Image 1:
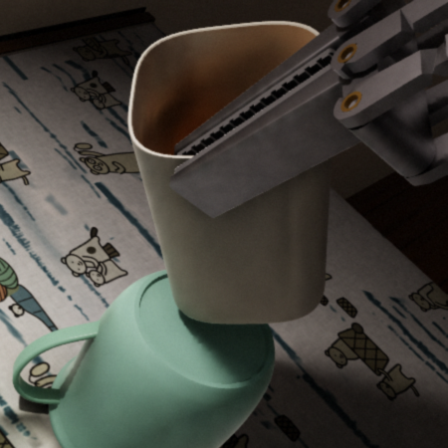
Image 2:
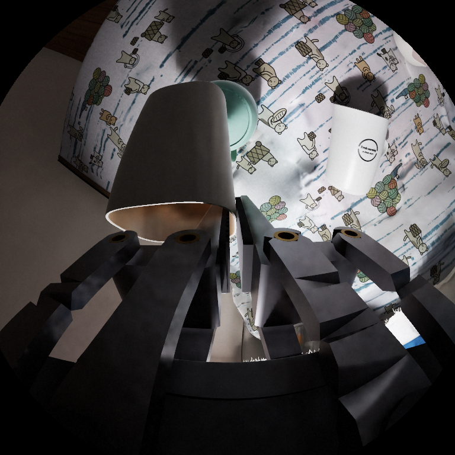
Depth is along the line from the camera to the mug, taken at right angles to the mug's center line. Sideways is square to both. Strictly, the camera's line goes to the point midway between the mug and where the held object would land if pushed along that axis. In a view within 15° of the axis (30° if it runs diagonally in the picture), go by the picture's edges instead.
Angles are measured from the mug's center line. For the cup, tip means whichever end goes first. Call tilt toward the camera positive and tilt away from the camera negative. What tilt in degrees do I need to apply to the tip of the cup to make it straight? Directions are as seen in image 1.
+21.5°
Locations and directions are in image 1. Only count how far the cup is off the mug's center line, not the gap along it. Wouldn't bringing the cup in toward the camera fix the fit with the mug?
Yes
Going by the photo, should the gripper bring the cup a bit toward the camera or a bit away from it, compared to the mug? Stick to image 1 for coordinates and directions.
A bit toward the camera, 24 mm.
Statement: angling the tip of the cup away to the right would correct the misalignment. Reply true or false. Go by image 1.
false
